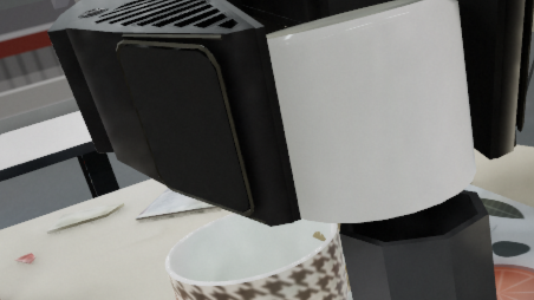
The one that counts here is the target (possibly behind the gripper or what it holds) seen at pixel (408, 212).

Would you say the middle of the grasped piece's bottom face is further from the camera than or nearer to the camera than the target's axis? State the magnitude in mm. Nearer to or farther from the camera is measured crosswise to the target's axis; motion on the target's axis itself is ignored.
4 mm nearer

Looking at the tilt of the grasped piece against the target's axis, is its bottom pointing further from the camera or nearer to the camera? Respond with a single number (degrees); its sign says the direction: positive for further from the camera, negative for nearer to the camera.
1

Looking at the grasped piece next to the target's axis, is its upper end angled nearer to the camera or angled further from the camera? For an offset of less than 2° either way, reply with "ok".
ok

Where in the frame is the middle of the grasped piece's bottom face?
(374, 181)

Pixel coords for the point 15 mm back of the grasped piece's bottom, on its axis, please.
(357, 89)

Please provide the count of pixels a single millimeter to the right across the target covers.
6.1

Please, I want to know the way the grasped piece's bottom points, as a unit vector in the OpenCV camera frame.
[0.24, 0.91, 0.33]

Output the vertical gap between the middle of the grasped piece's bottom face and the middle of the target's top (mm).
8

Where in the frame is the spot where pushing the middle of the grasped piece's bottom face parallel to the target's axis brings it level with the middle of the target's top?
(381, 225)
